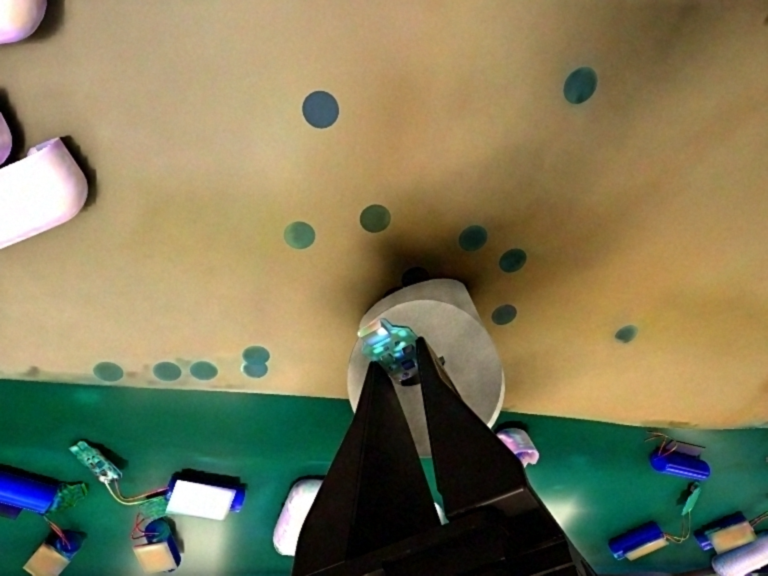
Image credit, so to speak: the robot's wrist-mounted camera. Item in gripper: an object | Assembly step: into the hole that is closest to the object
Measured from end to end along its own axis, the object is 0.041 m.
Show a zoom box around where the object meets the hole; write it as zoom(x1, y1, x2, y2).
zoom(350, 290, 490, 430)
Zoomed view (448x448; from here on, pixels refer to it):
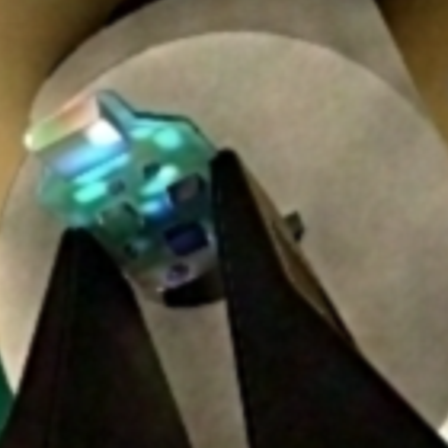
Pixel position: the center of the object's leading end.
(220, 264)
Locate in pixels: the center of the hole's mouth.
(226, 269)
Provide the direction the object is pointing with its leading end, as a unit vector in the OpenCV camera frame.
[0.49, 0.54, 0.69]
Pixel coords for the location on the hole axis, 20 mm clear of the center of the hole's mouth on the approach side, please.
(195, 250)
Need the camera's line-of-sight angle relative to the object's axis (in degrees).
36 degrees
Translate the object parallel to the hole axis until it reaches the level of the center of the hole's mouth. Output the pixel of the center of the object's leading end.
(249, 282)
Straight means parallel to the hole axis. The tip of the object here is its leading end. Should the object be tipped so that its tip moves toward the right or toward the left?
Its tip should move toward the left.
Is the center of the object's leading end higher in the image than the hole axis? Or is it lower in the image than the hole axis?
Lower
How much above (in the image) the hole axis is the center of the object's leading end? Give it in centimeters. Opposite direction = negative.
-0.19
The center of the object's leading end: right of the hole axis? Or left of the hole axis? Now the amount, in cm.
Right, 0.33 cm
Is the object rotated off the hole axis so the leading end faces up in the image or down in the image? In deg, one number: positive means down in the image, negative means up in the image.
18
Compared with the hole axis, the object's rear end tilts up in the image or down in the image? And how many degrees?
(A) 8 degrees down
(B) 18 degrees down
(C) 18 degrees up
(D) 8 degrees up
C
